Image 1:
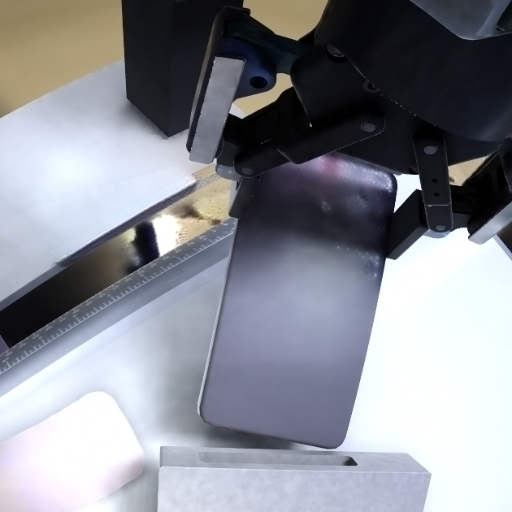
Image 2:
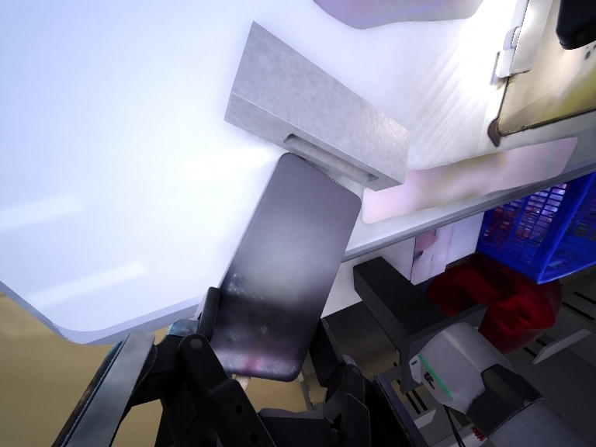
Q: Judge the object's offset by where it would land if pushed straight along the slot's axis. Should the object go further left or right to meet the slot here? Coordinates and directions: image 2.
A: right

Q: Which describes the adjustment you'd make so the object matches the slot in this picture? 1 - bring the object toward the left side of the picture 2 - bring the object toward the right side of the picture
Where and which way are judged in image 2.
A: 2

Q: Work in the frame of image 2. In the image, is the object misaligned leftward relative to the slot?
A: Yes

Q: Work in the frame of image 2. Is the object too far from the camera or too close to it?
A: Too far from the camera, by 14 mm.

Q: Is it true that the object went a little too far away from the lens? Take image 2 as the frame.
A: Yes

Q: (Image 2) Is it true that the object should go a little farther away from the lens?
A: No

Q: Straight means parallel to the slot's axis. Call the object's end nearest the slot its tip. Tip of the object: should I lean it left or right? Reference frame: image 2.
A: Left.

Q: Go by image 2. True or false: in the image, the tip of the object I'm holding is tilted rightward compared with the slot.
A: True

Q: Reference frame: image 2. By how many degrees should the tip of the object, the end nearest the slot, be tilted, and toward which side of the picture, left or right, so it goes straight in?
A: 10.9° to the left
